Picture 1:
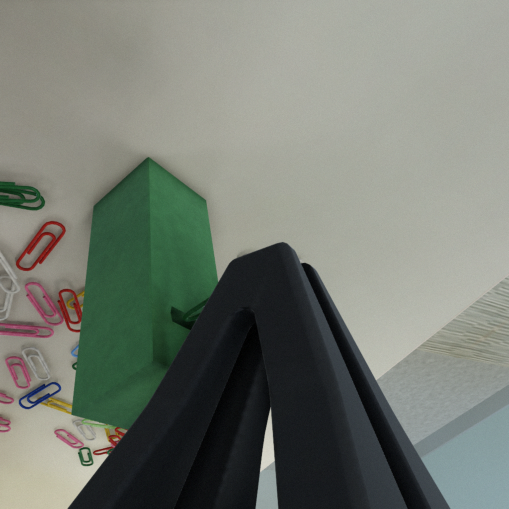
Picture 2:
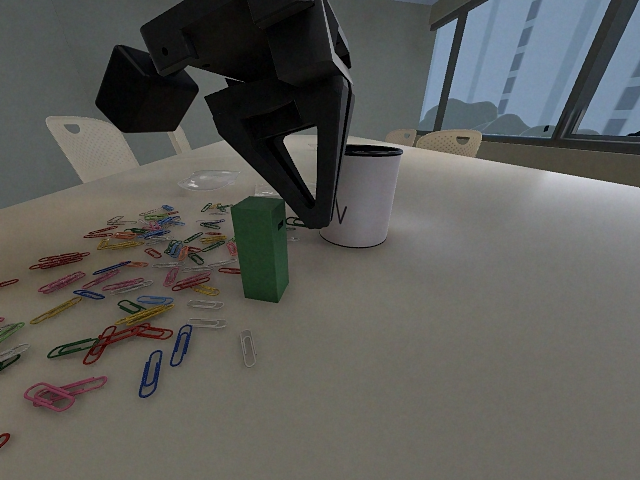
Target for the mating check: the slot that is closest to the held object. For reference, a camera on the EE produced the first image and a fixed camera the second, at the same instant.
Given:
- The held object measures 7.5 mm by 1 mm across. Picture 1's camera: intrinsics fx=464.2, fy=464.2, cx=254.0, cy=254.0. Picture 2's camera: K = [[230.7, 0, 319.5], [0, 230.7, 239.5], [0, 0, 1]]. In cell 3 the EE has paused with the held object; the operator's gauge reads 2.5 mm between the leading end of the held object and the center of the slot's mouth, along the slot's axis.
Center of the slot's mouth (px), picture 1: (187, 321)
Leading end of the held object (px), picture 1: (186, 320)
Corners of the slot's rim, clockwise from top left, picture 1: (170, 305), (202, 322), (204, 336), (171, 320)
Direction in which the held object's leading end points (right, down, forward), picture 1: [-0.78, 0.52, 0.34]
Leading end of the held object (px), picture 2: (285, 220)
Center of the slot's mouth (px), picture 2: (280, 225)
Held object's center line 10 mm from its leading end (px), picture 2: (299, 222)
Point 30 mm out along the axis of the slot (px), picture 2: (323, 229)
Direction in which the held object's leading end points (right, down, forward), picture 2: [-0.97, -0.14, 0.20]
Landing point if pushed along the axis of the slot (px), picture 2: (282, 219)
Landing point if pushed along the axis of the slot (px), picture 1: (178, 325)

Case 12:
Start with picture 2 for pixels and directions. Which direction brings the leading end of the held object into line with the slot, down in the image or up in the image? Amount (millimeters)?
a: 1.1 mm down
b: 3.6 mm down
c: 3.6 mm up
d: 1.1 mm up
b

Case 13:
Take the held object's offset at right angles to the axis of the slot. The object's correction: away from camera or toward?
Toward the camera.

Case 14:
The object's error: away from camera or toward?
Away from the camera.

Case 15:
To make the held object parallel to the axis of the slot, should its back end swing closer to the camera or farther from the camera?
Farther

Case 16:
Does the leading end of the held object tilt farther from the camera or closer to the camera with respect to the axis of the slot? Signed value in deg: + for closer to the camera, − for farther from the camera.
-2

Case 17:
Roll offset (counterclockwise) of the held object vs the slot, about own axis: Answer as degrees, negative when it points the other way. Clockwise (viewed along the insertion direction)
27

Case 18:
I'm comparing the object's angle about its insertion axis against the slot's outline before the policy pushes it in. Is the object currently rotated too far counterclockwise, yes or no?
Yes.
